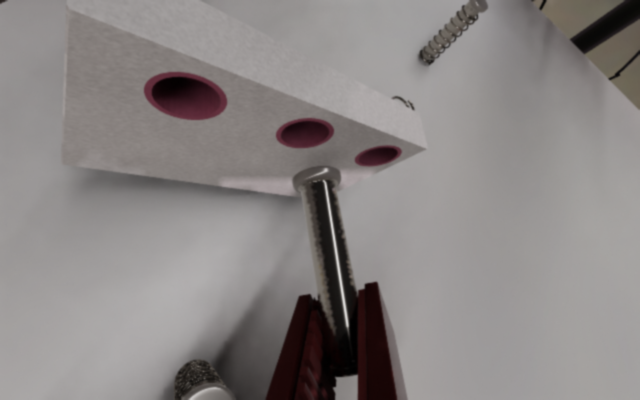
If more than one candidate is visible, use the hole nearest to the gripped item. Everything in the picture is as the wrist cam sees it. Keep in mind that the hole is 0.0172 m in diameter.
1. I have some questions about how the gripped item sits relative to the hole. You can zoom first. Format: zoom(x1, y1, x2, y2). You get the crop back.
zoom(170, 40, 520, 390)
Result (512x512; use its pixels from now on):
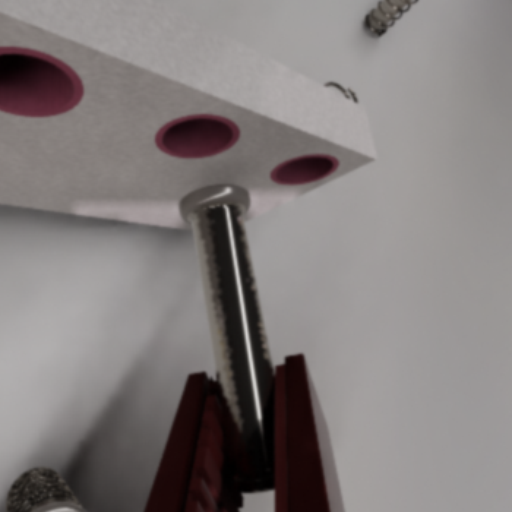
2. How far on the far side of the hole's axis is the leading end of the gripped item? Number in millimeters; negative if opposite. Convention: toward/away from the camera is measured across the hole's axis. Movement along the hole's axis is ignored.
-0.2
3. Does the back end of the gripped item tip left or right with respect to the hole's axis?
right
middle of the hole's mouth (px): (197, 138)
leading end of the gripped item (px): (213, 198)
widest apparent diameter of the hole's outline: 71 px
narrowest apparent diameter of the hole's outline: 36 px
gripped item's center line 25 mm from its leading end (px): (232, 305)
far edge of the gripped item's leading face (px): (214, 211)
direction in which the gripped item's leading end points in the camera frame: [-0.17, -0.94, 0.31]
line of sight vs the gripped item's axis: 67°
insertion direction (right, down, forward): [-0.11, -0.95, 0.30]
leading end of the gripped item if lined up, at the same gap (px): (204, 200)
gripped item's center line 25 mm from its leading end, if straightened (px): (226, 306)
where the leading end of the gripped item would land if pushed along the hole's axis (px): (206, 137)
